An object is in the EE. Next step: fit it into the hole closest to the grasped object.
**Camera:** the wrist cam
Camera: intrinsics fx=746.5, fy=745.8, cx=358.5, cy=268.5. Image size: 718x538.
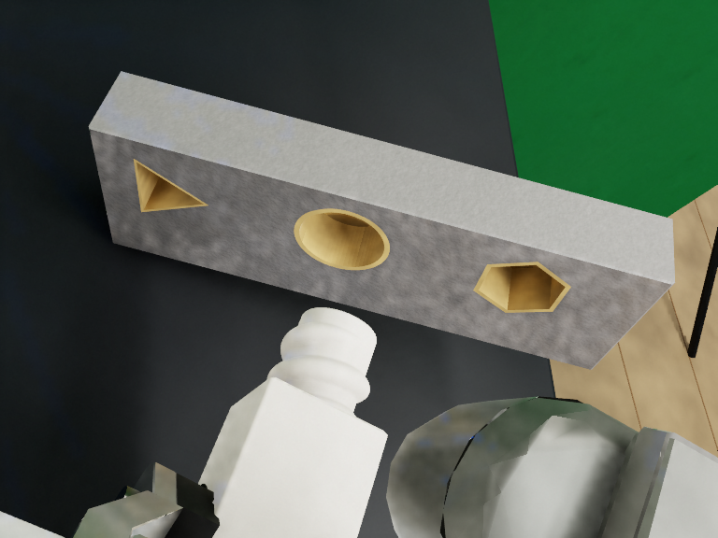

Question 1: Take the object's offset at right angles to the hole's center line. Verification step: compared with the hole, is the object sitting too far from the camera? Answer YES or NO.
NO

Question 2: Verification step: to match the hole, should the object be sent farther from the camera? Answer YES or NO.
YES

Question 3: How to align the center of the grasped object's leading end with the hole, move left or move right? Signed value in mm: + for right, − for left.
-5.8

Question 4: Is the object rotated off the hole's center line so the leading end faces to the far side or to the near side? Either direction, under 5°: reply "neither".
neither

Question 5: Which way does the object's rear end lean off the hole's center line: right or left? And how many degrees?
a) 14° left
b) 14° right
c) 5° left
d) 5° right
c

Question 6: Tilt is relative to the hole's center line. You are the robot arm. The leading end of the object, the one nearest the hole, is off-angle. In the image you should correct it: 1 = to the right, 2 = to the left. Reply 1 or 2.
2

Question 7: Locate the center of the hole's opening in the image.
[341, 240]

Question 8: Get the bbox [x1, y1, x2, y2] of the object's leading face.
[302, 306, 377, 349]

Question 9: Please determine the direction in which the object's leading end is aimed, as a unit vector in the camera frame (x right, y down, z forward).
[0.30, -0.80, 0.52]

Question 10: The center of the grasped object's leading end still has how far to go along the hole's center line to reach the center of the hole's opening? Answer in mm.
38.9 mm

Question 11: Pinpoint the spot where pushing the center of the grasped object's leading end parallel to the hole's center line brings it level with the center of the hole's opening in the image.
[370, 211]

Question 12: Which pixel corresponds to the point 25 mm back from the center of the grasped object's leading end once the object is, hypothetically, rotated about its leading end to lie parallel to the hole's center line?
[315, 418]
